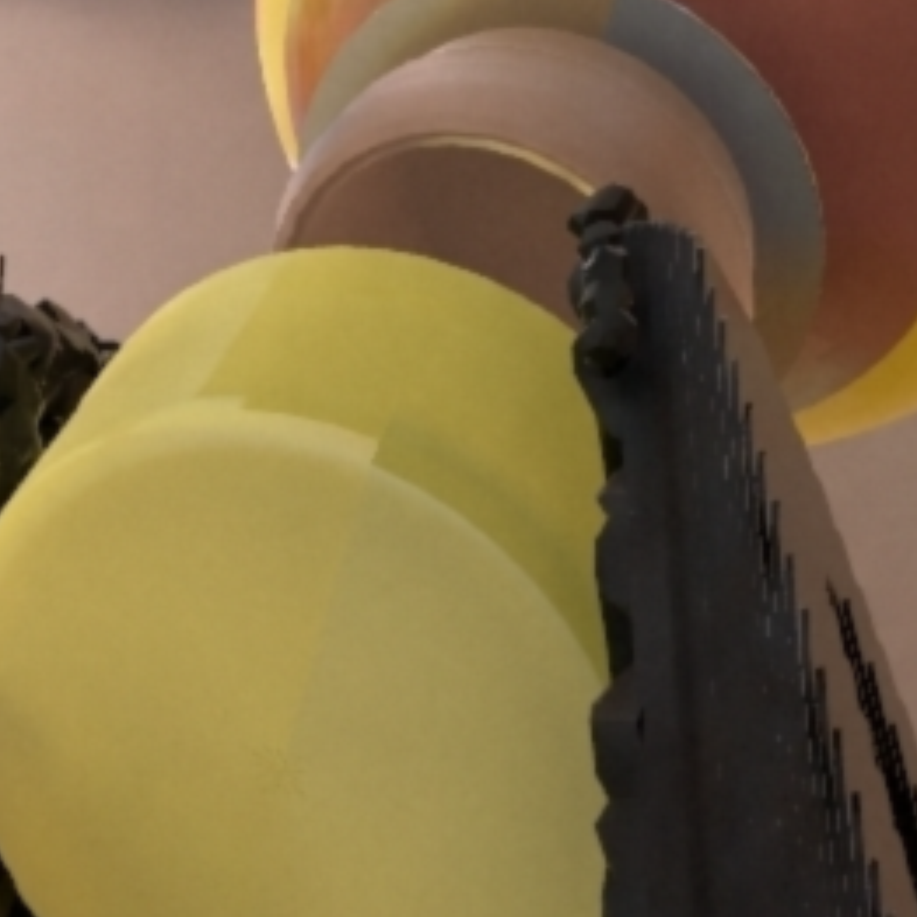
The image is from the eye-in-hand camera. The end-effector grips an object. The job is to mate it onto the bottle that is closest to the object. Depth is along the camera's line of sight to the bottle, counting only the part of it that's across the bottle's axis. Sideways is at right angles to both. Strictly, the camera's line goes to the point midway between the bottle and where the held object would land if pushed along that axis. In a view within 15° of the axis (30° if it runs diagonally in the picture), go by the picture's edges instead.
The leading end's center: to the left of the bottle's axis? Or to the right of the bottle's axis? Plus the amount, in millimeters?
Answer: 2.1 mm right
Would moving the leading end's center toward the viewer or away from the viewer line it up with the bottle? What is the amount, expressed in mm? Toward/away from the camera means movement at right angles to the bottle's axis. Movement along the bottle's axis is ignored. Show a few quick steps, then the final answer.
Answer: Leading end at x=384, y=562, bottle at x=476, y=331
Gap along the axis ≈ 25.7 mm
Pushed straight on, it lands at x=529, y=320
Its miss has a component of 39.1 px toward the viewer
Scale that way ≈ 15.67 px/mm
Offset = 39.1 / 15.67 = 2.5 mm
=> 2.5 mm away
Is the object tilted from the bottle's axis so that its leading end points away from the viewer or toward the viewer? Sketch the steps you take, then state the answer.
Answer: Leading end at x=384, y=562
10 mm back along its center line: x=326, y=678
If it were straight, that would be at x=311, y=685
The difference has a component of 14.1 px toward the viewer
At about 19.23 px/mm, that's 14.1 / 19.23 = 0.7 mm
Its rear end leans asin(0.7 / 10) = 4° that way, so its leading end points away from the viewer
=> away
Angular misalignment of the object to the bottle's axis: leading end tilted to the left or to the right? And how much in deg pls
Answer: 2° left
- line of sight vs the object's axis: 32°
